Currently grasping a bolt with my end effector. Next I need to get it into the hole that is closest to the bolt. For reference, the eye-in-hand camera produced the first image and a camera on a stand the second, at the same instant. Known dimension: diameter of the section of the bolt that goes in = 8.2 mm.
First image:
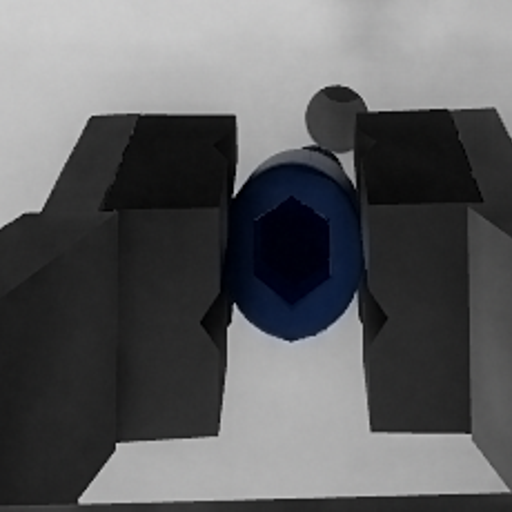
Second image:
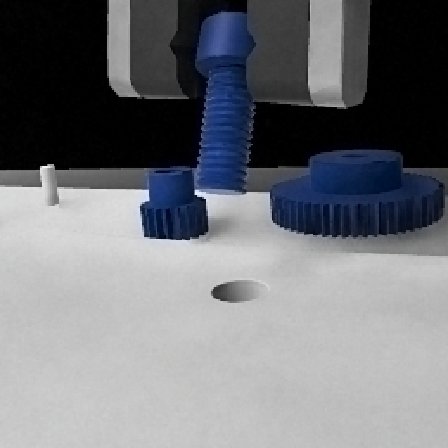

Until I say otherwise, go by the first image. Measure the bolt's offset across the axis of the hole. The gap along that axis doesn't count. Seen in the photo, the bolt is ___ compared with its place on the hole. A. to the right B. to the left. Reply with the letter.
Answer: B

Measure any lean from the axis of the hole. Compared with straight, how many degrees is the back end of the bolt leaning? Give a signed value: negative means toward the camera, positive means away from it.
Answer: -21°
